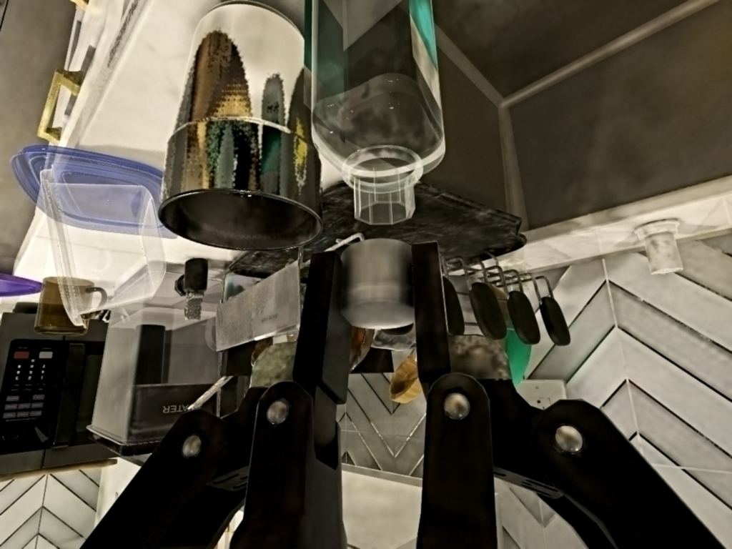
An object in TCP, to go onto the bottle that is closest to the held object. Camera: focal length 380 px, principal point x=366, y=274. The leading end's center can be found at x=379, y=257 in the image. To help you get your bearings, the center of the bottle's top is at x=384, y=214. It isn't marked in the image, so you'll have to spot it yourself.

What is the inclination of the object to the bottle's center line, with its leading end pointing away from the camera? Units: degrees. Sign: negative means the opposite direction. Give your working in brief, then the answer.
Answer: Leading end at x=379, y=257
10 mm back along its center line: x=380, y=288
If it were straight, that would be at x=380, y=290
The difference has a component of 1.4 px nearer to the camera
At about 0.74 px/mm, that's 1.4 / 0.74 = 1.9 mm
Its rear end leans asin(1.9 / 10) = 11° that way, so its leading end points further from the camera
=> 11

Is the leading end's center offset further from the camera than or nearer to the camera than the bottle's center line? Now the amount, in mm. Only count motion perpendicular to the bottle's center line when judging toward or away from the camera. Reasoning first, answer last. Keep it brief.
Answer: Leading end at x=379, y=257, bottle at x=384, y=214
Gap along the axis ≈ 11.3 mm
Pushed straight on, it lands at x=377, y=222
Its miss has a component of 8.1 px further from the camera
Scale that way ≈ 1.32 px/mm
Offset = 8.1 / 1.32 = 6.1 mm
=> 6.1 mm further
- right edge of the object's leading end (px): x=418, y=256
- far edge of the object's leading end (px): x=380, y=274
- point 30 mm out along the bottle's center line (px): x=389, y=316
